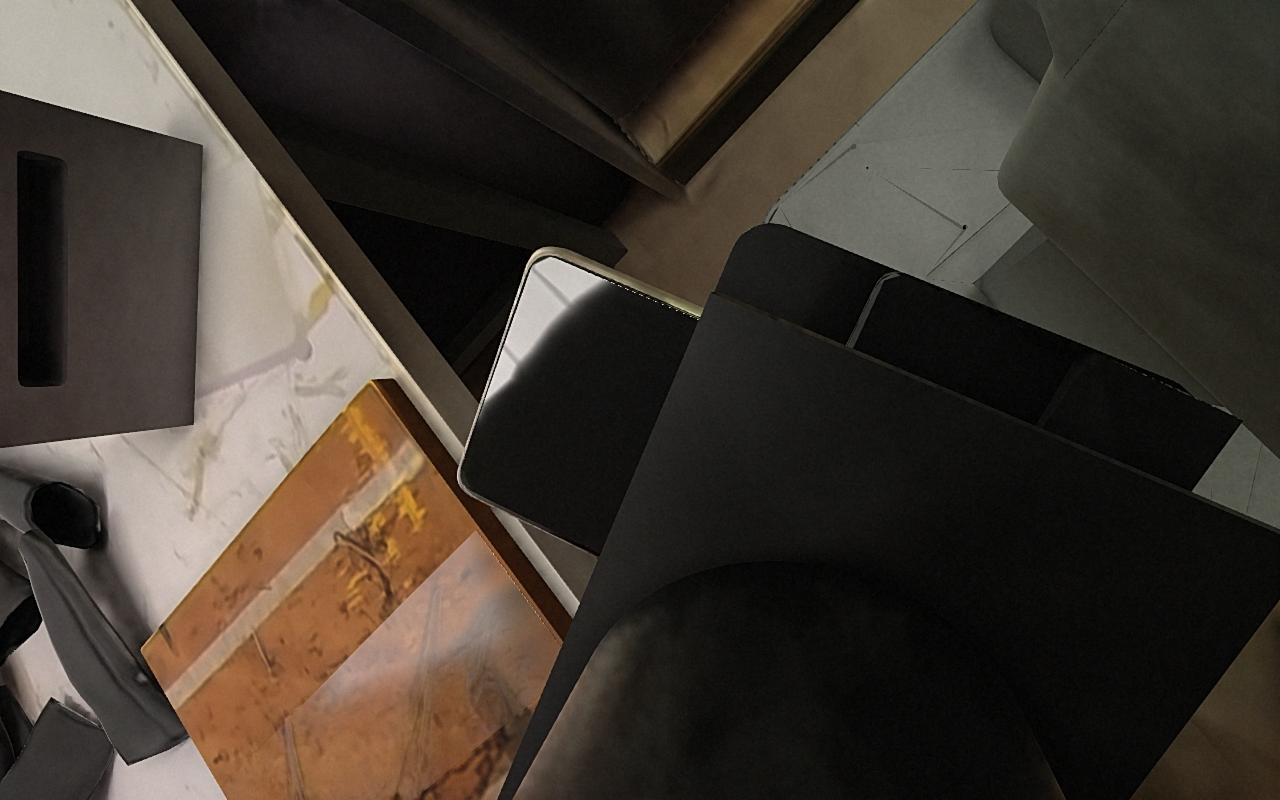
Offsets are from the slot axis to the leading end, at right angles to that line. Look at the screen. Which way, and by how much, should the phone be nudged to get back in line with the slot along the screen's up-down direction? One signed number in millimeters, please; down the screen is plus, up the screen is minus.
-4.9 mm
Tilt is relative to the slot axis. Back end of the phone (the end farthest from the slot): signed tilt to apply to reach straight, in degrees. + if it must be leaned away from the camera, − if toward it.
-12.9°
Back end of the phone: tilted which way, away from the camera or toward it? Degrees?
Away from the camera, 12.9°
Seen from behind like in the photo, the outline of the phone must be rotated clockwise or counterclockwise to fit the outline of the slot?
clockwise
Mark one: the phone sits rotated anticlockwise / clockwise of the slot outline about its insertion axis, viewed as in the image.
anticlockwise
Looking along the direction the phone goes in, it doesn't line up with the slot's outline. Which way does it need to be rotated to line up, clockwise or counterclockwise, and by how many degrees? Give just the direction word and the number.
clockwise 4.0
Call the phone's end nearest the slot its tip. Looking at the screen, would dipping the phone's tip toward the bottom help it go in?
Yes
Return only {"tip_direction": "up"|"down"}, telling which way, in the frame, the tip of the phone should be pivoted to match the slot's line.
{"tip_direction": "down"}
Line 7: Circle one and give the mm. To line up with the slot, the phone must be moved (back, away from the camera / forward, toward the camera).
Forward, toward the camera, 24.2 mm
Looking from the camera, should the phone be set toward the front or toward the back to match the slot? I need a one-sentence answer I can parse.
It should be set toward the front.
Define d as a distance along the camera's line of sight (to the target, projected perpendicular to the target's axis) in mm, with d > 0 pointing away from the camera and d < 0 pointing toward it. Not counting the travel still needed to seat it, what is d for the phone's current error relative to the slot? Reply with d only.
24.2
